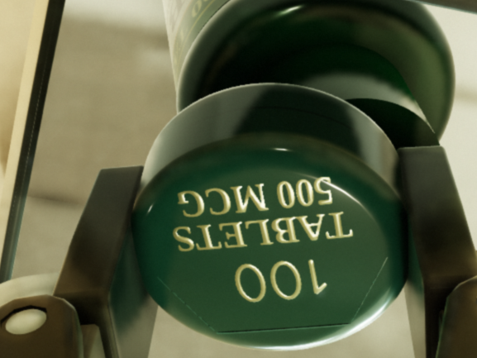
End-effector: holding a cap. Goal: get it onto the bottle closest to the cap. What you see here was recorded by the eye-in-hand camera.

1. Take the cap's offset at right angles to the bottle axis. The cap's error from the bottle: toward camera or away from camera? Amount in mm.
Toward camera, 7.1 mm.
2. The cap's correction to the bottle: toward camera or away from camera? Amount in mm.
Away from camera, 7.1 mm.
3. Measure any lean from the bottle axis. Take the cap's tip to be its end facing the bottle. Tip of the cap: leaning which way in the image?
Right
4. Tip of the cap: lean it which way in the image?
Left
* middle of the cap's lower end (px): [272, 190]
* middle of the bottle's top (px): [347, 182]
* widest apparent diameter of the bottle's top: 196 px
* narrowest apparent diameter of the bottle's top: 153 px
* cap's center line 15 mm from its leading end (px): [268, 258]
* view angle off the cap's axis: 39°
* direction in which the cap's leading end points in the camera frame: [0.10, -0.60, 0.79]
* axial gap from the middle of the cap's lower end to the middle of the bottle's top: 5.4 mm
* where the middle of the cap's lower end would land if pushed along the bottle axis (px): [267, 170]
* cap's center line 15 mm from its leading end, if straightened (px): [289, 253]
